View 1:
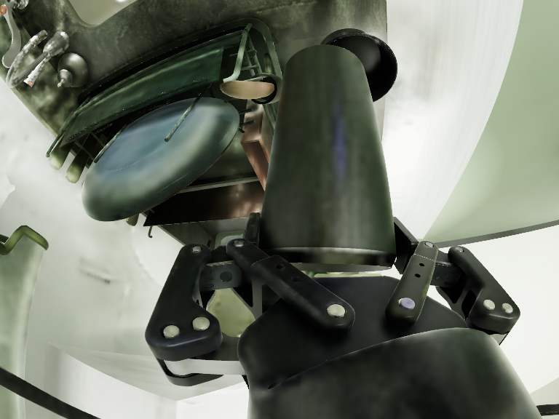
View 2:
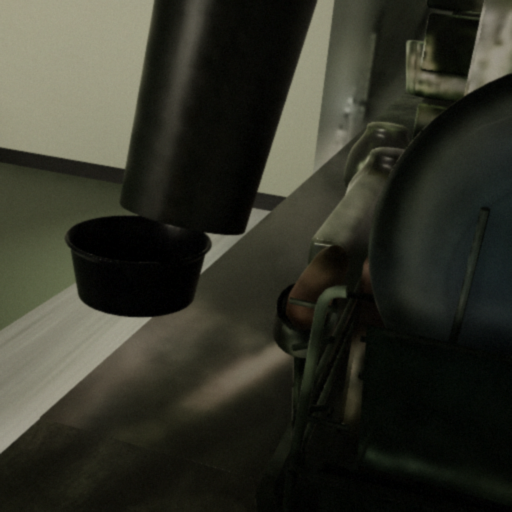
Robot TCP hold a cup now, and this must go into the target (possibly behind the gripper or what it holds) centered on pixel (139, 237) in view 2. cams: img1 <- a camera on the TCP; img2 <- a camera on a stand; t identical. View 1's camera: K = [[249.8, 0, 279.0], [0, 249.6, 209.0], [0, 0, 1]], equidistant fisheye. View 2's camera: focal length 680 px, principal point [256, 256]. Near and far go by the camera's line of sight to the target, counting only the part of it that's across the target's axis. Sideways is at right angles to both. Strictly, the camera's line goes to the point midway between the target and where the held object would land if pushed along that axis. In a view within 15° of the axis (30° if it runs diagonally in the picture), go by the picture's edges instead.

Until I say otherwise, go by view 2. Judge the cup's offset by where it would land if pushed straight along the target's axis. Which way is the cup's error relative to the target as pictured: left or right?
Right
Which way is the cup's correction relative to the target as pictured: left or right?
Left
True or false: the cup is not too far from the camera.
True
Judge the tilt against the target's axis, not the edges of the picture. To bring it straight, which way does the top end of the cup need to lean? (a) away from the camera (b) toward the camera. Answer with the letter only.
b
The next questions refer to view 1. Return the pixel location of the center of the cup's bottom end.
[324, 76]
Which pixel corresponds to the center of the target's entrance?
[355, 73]
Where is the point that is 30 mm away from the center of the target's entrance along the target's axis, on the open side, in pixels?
[362, 89]
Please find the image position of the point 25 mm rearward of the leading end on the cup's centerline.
[325, 96]
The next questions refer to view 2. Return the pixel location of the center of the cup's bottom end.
[182, 217]
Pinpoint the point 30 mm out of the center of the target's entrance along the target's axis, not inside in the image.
[141, 189]
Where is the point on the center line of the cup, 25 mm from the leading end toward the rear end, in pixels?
[192, 173]
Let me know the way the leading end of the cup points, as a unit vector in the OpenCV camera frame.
[-0.24, 0.95, 0.18]
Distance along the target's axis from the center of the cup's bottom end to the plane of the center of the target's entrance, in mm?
22.2 mm
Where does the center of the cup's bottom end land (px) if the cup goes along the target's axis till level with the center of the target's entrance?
[180, 254]
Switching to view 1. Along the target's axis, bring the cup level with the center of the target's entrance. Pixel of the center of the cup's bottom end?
[321, 65]
